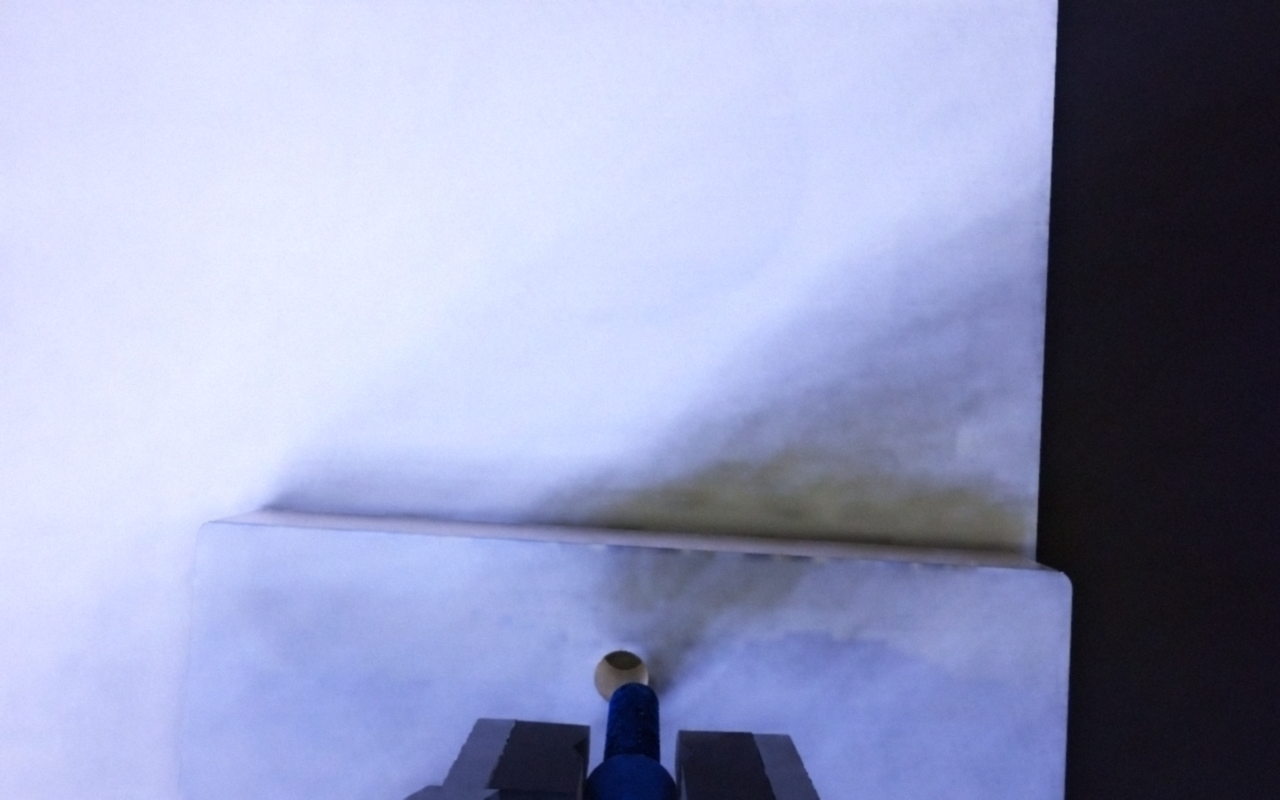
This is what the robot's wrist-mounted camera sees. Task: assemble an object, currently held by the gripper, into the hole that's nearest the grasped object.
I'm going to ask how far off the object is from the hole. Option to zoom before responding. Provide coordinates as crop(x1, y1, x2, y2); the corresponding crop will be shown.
crop(500, 590, 710, 800)
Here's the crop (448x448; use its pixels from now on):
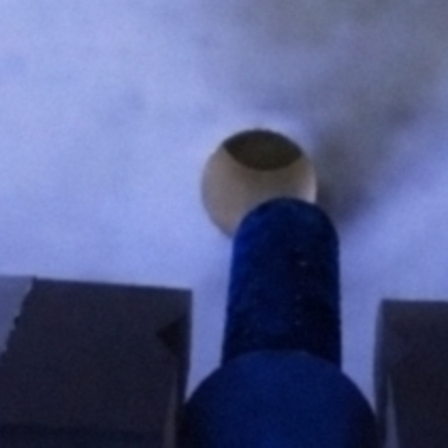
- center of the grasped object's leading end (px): (286, 242)
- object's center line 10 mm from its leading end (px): (282, 330)
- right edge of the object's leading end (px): (339, 246)
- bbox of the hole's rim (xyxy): [202, 130, 314, 243]
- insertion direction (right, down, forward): [0.02, 0.02, 1.00]
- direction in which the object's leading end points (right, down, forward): [0.01, -0.11, 0.99]
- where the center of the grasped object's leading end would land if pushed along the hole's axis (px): (287, 220)

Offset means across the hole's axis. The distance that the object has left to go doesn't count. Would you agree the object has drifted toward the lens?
No

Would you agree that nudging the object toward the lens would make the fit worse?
No

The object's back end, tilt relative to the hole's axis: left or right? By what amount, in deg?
1 deg right

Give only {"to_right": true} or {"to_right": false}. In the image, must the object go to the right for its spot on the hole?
{"to_right": false}

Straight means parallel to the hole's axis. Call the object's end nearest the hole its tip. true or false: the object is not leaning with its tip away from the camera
true
